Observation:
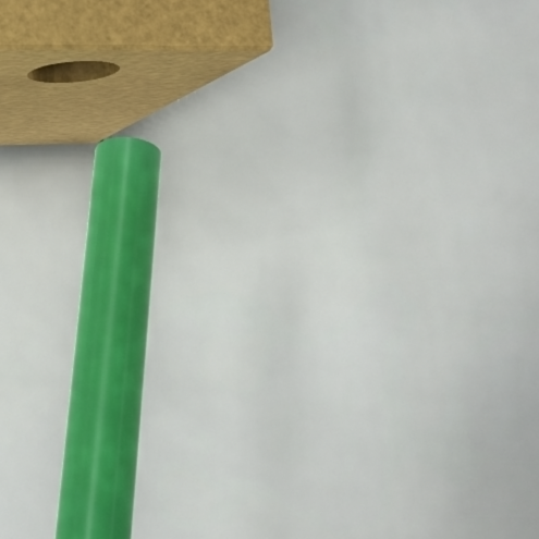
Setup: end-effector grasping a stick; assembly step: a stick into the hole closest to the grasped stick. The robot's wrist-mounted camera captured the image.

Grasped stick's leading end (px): (128, 153)
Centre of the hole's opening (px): (73, 72)
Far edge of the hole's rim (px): (75, 82)
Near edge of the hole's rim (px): (71, 61)
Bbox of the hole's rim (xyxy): [27, 60, 119, 82]
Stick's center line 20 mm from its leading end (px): (113, 309)
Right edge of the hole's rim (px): (120, 68)
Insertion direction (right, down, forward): [-0.08, -0.99, 0.07]
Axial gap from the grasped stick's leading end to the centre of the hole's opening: 12.0 mm
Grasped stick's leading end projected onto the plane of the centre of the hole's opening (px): (120, 54)
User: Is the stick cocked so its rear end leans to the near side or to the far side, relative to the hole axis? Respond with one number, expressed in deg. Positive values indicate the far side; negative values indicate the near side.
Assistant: -19
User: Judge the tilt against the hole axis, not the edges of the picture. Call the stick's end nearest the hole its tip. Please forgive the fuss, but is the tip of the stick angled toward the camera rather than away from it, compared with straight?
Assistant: No
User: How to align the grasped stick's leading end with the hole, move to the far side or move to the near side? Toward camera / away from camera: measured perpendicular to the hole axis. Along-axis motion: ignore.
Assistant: Far side
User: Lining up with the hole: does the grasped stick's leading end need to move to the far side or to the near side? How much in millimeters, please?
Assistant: Far side, 7.5 mm
